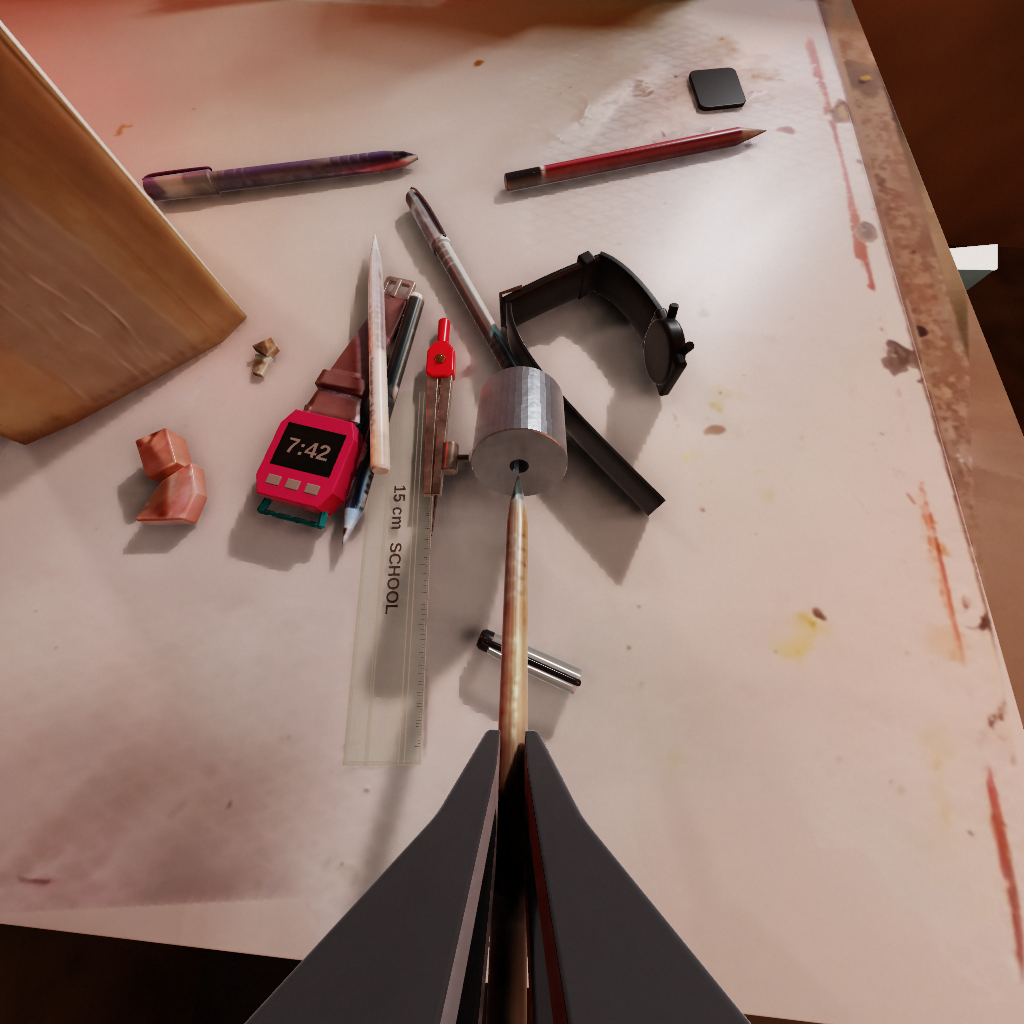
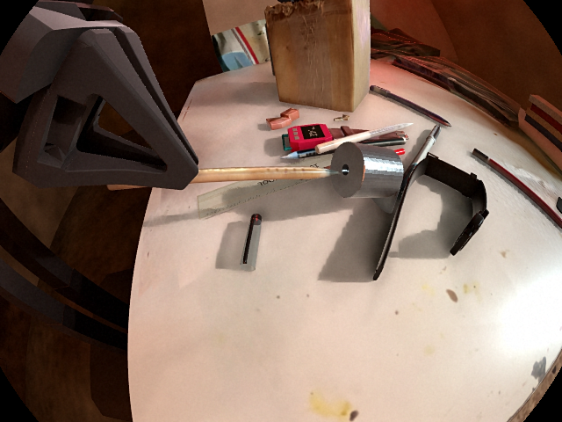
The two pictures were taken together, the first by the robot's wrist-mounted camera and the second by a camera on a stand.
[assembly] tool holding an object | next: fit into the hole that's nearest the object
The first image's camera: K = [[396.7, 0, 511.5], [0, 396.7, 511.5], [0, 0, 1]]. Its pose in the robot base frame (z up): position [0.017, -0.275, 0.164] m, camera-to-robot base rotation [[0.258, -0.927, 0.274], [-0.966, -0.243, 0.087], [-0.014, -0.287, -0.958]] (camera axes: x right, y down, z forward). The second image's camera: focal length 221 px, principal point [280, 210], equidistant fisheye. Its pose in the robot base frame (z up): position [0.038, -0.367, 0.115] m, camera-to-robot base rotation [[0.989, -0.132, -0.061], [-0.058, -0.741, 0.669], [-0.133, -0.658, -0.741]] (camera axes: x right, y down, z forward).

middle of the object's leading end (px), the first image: [518, 477]
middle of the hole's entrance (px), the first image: [519, 466]
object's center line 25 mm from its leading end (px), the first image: [516, 533]
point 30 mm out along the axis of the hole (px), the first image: [517, 532]
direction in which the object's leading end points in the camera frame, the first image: [0.03, -0.81, 0.58]
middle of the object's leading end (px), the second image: [340, 173]
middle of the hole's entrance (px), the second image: [345, 169]
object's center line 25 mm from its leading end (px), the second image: [304, 172]
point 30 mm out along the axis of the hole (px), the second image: [303, 167]
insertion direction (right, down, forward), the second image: [0.94, -0.05, 0.35]
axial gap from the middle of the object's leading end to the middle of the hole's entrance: 2.8 mm
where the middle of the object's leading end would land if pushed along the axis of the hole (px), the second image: [343, 173]
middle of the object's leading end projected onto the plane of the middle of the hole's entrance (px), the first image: [518, 471]

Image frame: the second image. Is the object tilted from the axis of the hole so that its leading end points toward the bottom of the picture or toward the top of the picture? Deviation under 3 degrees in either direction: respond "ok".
ok

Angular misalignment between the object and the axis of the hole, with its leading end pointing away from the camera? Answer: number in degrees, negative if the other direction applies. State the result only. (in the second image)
-1

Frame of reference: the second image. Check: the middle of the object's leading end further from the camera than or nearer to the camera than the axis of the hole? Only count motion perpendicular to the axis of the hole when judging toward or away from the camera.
further

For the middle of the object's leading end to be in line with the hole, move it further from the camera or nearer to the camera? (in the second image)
nearer

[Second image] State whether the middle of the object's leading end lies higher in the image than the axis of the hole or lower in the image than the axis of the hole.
lower

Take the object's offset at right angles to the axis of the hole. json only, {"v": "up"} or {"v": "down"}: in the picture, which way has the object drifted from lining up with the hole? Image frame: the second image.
{"v": "down"}
